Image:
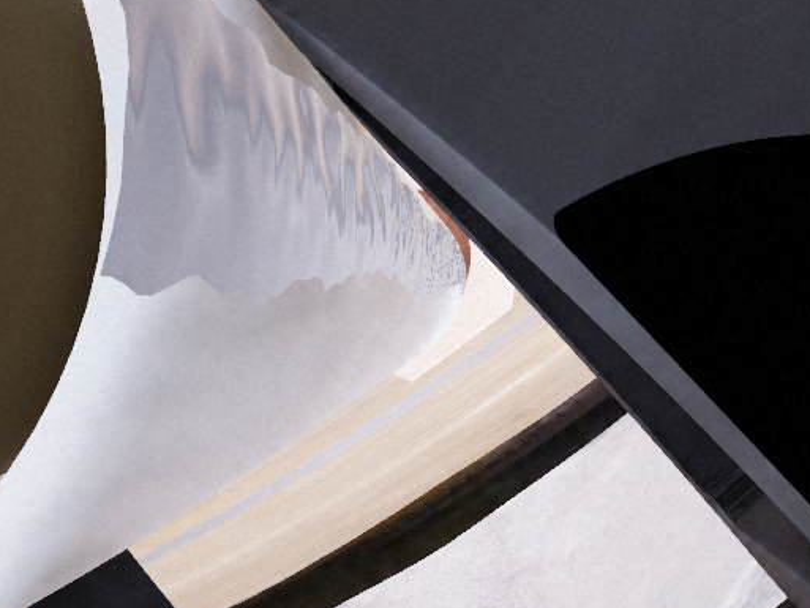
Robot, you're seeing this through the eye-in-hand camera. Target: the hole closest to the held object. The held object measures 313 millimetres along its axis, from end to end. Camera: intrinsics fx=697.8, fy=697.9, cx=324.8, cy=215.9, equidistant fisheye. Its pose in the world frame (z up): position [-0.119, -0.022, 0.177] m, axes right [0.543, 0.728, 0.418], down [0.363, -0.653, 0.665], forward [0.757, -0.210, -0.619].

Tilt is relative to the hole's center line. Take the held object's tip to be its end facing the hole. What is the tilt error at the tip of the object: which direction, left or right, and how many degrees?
Left, 2°
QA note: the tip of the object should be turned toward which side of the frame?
Right
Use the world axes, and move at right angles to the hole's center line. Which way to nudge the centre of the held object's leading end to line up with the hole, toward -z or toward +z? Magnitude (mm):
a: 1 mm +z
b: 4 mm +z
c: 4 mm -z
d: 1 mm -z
c
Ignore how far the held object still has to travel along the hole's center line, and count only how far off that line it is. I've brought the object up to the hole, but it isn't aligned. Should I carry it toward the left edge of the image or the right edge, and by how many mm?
The left edge, 2 mm
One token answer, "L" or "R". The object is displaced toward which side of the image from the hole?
R
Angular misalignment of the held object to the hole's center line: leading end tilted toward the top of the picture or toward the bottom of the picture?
Down
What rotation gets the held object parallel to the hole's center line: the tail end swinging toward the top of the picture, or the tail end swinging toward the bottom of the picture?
Down
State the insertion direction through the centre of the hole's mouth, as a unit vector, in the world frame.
[0.88, 0.00, -0.47]
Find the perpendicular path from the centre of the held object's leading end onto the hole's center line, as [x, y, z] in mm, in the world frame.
[-2.0, 1.3, -3.8]
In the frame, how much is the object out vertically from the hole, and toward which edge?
4 mm, toward the bottom edge
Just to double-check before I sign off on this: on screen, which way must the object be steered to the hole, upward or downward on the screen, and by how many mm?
Upward, 4 mm
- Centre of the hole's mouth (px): [395, 259]
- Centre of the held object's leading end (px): [382, 279]
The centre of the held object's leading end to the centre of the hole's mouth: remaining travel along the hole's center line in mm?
Unclear when looking along the axis: about 8 to 31 mm. A look from the side would help.
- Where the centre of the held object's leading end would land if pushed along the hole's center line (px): [400, 272]
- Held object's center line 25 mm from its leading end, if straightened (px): [362, 288]
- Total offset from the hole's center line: 4 mm
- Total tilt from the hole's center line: 6°
